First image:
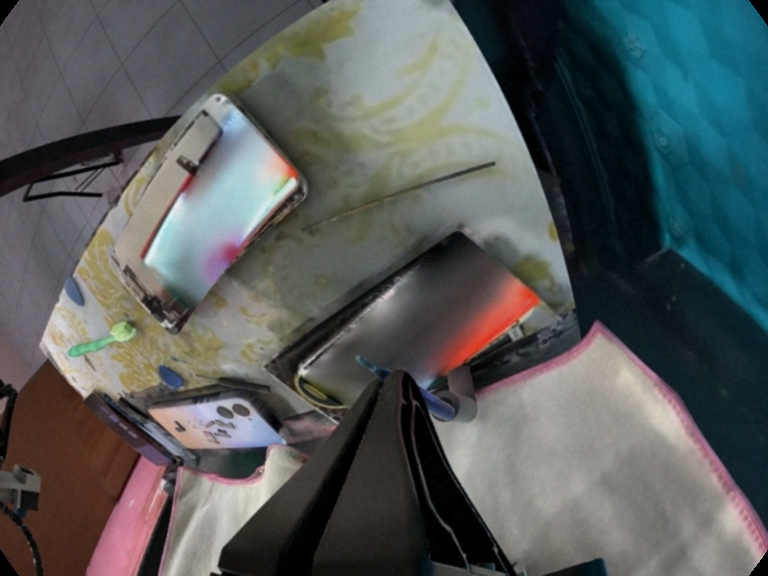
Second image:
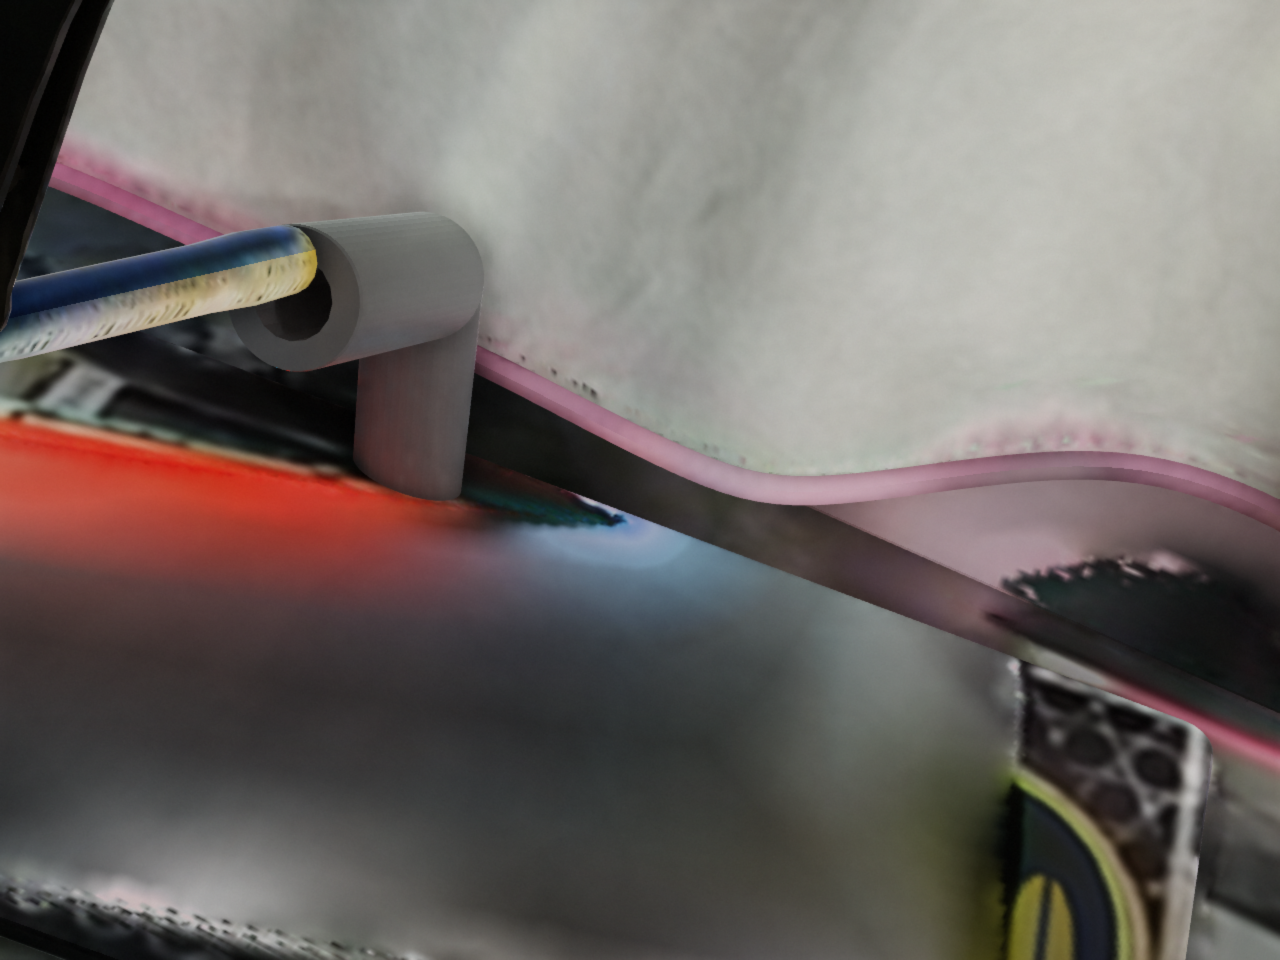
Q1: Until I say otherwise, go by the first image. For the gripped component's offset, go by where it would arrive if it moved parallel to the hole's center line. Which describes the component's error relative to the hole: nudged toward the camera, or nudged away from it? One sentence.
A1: It's nudged toward the camera.
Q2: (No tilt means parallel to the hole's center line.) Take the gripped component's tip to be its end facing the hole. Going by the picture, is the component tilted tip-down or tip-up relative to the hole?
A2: tip-down
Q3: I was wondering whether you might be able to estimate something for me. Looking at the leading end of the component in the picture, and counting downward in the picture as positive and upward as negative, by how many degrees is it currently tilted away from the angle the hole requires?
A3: +7°
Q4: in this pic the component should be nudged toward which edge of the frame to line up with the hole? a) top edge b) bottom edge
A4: a
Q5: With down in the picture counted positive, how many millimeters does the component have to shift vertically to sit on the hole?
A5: -3.2 mm
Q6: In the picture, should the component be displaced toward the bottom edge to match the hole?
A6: No
